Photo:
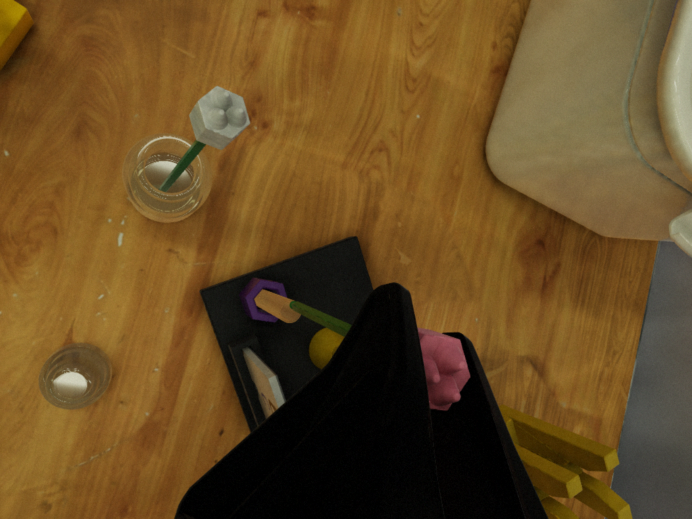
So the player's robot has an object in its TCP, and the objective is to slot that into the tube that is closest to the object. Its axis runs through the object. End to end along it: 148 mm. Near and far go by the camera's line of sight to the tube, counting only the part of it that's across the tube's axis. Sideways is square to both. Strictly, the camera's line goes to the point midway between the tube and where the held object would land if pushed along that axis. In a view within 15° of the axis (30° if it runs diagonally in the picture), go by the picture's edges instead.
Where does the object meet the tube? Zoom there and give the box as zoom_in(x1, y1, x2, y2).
zoom_in(240, 250, 340, 350)
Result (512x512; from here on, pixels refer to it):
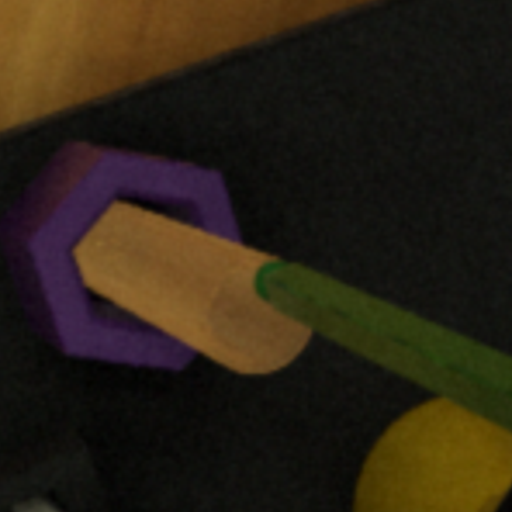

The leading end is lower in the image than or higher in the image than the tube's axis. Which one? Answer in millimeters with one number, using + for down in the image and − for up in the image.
-3.9

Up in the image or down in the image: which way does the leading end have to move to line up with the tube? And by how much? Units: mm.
Down, 3.9 mm

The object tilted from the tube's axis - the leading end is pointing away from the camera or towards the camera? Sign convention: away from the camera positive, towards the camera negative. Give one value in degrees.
0

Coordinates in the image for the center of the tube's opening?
[258, 315]

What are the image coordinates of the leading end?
[270, 279]

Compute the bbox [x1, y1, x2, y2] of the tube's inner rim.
[209, 265, 306, 364]

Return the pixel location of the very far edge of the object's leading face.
[288, 286]

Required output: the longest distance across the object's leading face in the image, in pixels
41 px

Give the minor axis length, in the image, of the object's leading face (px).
39 px

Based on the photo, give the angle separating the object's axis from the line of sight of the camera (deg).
17°

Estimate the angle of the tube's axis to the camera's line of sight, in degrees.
17°

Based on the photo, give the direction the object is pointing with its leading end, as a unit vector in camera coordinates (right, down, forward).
[-0.37, -0.04, 0.93]

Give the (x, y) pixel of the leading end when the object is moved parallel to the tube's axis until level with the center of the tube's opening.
[260, 275]

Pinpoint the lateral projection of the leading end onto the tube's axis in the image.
[267, 319]
